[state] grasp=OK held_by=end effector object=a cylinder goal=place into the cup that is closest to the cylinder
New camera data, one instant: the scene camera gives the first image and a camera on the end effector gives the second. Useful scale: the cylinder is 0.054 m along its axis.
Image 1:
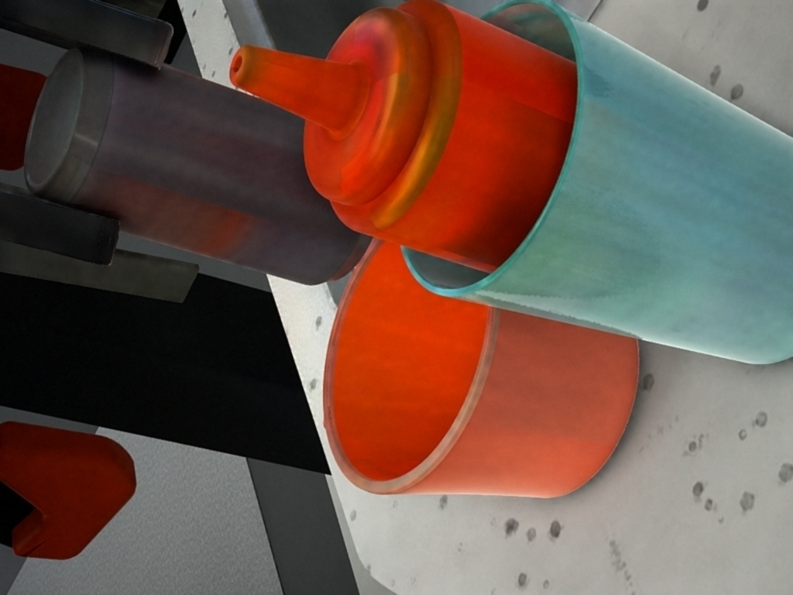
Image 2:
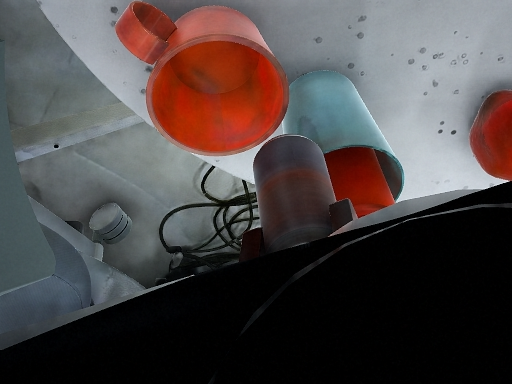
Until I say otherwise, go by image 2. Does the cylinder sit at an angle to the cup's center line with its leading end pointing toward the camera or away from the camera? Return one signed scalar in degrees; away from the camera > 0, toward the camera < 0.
0

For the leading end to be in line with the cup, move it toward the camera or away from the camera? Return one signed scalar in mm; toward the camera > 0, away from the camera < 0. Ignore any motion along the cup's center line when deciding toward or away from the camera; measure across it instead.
11.6

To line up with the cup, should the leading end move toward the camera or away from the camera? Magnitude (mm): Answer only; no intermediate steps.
toward, 11.6 mm

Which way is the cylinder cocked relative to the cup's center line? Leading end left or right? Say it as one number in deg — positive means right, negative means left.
0
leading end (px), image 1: [346, 213]
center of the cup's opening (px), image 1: [401, 341]
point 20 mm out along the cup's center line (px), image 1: [312, 315]
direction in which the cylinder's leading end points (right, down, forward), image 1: [0.83, 0.24, 0.50]
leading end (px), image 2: [287, 158]
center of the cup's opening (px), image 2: [218, 101]
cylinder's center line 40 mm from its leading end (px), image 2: [303, 234]
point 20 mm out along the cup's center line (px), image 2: [221, 130]
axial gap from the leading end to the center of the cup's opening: 28.5 mm
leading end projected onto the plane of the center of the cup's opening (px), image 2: [277, 115]
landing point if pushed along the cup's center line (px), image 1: [480, 257]

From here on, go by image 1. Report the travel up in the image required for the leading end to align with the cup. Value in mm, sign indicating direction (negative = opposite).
-19.1

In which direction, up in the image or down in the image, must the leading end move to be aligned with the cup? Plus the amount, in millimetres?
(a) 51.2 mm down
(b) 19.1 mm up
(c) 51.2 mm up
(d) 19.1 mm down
d

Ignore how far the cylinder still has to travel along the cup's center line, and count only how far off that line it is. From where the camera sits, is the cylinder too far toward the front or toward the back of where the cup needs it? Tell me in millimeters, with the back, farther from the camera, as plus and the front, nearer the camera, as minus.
-17.8 mm

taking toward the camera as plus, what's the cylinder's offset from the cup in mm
+17.8 mm
